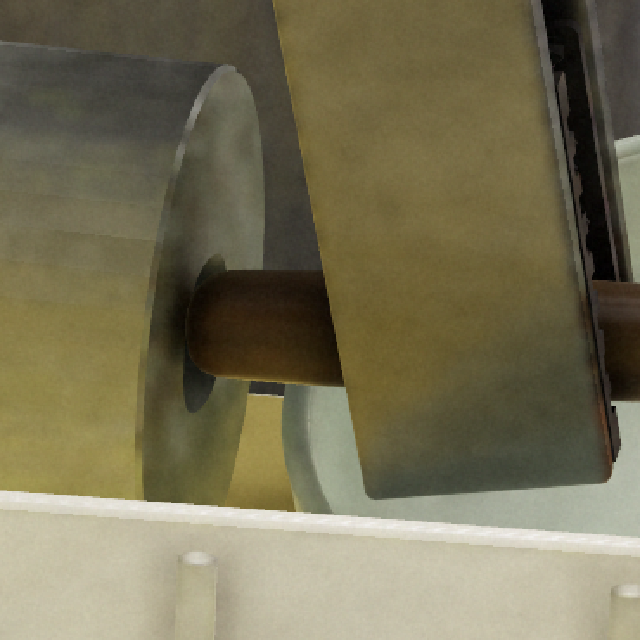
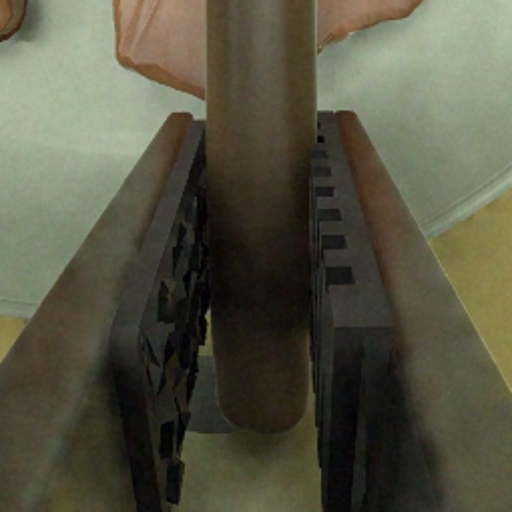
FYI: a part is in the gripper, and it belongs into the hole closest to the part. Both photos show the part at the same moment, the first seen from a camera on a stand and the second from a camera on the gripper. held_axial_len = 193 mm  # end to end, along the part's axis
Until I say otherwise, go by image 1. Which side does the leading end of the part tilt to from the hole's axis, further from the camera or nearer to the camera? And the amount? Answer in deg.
Further, 1°
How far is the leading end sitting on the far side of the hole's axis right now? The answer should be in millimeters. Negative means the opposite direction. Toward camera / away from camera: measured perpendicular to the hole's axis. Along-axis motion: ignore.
-9.5
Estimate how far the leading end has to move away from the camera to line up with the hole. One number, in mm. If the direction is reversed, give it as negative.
9.5
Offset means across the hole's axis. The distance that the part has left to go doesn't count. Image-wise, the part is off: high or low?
High
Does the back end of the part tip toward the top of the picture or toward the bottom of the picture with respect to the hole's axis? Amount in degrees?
Up, 4°
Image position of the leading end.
(192, 322)
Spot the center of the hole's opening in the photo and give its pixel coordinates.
(205, 333)
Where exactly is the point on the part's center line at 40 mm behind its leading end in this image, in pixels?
(600, 337)
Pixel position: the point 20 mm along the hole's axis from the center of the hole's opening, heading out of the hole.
(404, 356)
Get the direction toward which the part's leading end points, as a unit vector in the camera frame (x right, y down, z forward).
[-0.97, -0.04, 0.25]
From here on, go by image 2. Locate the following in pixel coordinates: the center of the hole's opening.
(208, 391)
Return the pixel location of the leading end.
(262, 412)
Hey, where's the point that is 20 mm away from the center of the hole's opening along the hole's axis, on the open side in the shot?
(208, 270)
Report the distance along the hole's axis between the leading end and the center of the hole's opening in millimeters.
0.5 mm
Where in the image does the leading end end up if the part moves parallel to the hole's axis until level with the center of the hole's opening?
(262, 416)
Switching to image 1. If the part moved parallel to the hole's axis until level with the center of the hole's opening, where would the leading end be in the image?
(186, 322)
